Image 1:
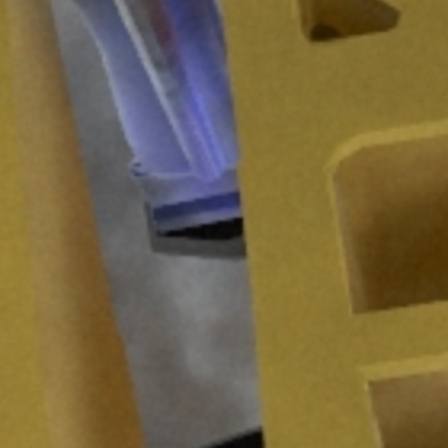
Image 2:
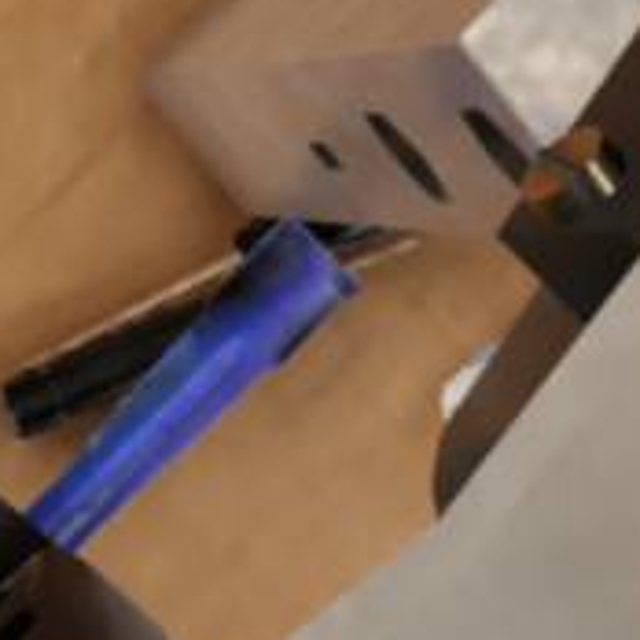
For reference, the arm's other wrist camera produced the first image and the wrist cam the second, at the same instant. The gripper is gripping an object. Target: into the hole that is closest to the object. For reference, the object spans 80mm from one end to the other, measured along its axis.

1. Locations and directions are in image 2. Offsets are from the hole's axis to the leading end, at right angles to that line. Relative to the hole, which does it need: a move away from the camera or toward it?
toward

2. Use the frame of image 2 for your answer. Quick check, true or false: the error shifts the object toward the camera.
False

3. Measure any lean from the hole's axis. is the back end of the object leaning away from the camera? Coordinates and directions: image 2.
yes

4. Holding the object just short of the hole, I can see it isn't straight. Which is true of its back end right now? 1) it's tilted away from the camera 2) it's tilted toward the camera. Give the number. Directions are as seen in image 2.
1

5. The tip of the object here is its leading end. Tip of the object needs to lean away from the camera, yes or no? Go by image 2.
Yes
